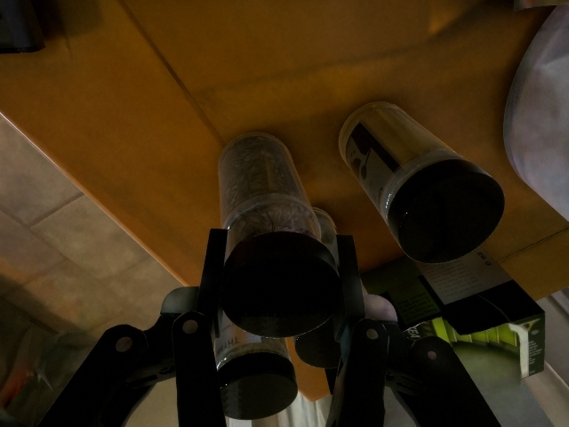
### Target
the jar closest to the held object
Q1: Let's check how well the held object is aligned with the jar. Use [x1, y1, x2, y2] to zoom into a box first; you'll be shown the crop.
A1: [190, 110, 390, 310]
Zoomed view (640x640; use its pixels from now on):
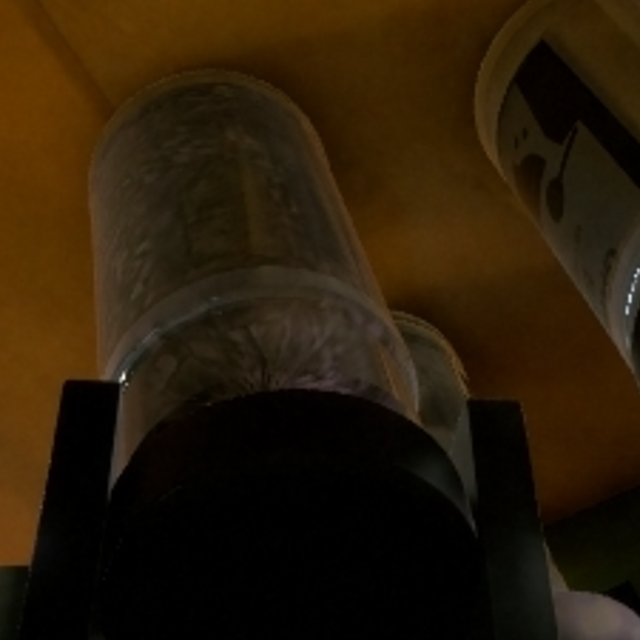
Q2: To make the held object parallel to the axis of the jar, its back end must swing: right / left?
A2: Right
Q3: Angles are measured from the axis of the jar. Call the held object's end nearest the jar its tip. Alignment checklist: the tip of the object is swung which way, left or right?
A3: right
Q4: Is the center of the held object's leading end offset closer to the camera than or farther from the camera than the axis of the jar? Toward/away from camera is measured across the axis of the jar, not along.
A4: Farther
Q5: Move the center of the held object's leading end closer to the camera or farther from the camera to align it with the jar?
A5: Closer
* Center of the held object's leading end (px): [286, 535]
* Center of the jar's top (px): [263, 429]
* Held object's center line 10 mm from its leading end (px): [292, 595]
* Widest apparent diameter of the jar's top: 323 px
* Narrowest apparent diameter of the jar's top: 251 px
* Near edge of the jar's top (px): [233, 295]
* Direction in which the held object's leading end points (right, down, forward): [-0.08, -0.55, 0.83]
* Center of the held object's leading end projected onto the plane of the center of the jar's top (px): [266, 442]
